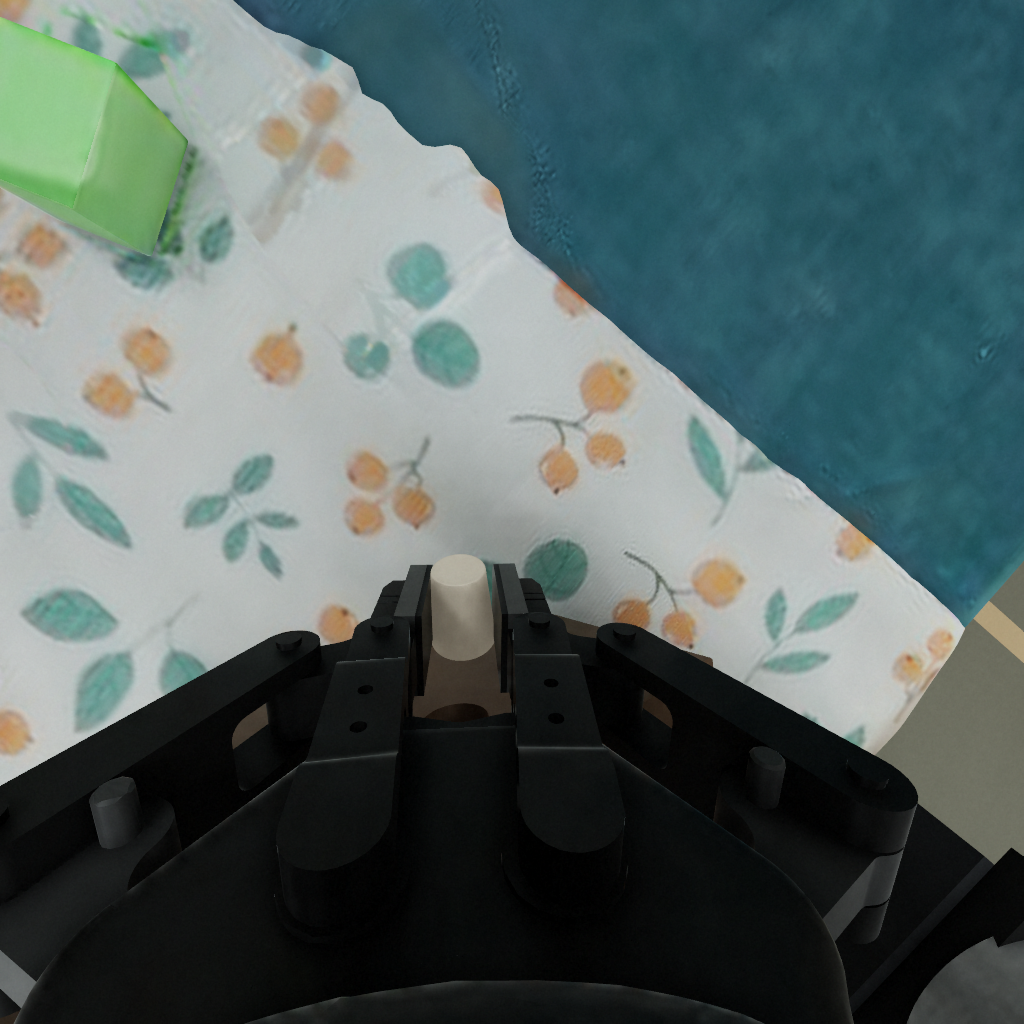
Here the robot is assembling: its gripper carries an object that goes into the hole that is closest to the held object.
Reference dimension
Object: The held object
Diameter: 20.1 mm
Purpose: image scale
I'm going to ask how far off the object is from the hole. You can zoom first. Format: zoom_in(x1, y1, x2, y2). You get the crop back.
zoom_in(310, 510, 600, 800)
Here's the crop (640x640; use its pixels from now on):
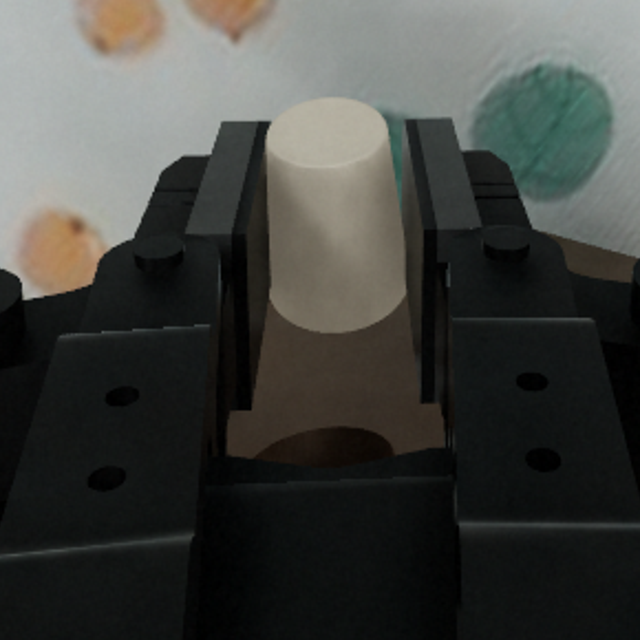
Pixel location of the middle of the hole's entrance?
(318, 465)
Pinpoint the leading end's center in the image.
(339, 281)
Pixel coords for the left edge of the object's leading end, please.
(268, 291)
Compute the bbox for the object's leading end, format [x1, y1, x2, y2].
[268, 233, 409, 335]
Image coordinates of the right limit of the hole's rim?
(393, 451)
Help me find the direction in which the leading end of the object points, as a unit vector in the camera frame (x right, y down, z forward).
[0.01, 0.87, 0.50]
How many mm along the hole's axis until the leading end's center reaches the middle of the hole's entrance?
27.0 mm
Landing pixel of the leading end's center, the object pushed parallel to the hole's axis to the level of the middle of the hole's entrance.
(361, 458)
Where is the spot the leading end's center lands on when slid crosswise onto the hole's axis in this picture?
(295, 287)
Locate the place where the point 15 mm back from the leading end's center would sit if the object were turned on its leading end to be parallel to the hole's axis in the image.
(326, 179)
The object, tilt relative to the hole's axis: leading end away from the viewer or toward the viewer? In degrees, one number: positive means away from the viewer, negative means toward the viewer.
24
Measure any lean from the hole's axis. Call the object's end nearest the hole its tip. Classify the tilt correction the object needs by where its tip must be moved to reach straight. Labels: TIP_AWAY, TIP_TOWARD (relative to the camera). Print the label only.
TIP_TOWARD
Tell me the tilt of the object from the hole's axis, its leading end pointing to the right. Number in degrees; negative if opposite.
-1
